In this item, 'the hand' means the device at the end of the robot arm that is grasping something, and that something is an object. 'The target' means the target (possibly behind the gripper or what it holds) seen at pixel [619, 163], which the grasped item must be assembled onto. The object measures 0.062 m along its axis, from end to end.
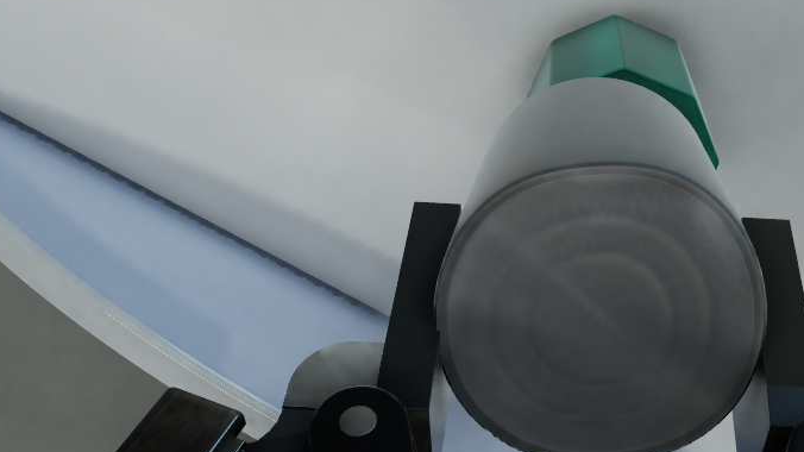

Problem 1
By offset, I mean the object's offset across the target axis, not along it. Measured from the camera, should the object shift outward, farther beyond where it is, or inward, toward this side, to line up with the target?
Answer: Outward
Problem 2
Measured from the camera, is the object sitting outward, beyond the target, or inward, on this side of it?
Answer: Inward
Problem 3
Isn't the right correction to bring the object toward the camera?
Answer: No
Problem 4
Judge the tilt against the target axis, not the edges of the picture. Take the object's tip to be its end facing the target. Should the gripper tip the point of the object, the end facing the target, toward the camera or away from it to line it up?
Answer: Toward the camera
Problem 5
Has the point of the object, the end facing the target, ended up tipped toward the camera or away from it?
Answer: Away from it
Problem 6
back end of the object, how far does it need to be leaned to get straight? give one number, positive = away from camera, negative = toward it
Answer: +9°
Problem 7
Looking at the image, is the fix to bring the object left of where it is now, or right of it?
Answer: The fix is to bring it right.
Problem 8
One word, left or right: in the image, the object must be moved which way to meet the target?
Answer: right
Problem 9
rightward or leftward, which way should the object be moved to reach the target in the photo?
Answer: rightward
